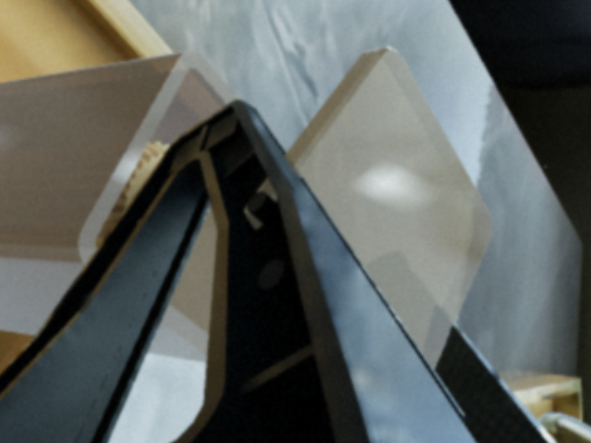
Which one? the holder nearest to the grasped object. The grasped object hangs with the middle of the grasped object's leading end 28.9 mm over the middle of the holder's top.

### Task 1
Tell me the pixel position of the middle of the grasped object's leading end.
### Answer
[378, 226]
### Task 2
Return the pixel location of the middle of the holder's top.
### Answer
[210, 207]
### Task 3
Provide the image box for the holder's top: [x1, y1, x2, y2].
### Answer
[67, 37, 305, 377]
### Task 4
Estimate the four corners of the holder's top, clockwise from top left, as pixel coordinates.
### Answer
[188, 37], [305, 177], [233, 377], [67, 254]
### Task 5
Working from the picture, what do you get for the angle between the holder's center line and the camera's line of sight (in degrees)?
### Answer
48°
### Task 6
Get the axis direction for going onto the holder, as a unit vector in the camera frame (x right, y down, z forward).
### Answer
[-0.83, 0.10, 0.54]
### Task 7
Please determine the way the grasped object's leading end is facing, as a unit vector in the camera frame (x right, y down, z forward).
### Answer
[-0.73, 0.13, 0.67]
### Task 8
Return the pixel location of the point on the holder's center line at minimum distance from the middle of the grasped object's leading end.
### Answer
[366, 207]
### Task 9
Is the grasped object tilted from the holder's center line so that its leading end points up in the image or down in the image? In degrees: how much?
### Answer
0°
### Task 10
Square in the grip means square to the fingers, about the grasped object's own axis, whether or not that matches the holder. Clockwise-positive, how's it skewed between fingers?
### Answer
+12°
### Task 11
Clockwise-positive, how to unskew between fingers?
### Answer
-12°
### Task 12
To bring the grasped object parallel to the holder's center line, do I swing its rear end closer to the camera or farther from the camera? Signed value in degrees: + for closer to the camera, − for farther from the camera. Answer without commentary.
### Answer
-10
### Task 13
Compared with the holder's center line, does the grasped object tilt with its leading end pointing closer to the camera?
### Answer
No
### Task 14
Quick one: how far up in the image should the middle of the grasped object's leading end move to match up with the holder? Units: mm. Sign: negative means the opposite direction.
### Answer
2.6
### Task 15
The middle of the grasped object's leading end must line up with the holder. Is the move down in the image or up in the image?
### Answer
Up
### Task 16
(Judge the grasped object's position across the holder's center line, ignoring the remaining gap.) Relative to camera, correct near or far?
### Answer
Near
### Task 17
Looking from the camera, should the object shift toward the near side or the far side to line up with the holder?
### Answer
Near side
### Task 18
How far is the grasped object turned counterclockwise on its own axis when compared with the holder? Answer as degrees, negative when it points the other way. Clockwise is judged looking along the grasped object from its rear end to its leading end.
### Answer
-13
